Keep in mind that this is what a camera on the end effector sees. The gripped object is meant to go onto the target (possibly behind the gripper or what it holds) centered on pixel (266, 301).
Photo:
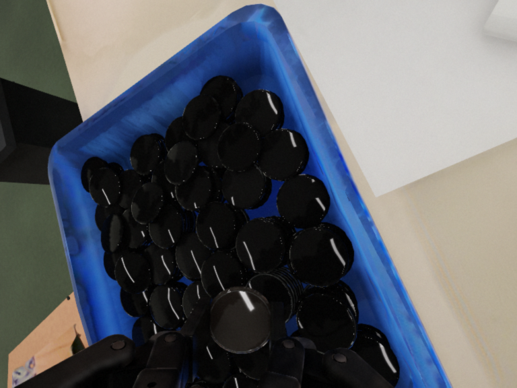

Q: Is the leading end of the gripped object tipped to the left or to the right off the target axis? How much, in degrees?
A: 21° left

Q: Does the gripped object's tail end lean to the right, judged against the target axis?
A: Yes

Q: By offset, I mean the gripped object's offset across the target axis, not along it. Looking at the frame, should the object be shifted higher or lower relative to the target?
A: Lower

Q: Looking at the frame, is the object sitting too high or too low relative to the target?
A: Too high

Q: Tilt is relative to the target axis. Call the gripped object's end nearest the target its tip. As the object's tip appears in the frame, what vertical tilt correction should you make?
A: Tip tilted down

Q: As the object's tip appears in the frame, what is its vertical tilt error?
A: Tip tilted up
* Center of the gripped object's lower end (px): x=240, y=318
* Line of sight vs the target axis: 29°
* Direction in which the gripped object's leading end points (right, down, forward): [0.06, -0.05, 1.00]
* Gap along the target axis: 35.2 mm
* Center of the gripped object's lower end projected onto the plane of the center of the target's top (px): x=266, y=299
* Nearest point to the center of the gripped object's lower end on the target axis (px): x=240, y=321
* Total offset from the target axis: 1.7 mm
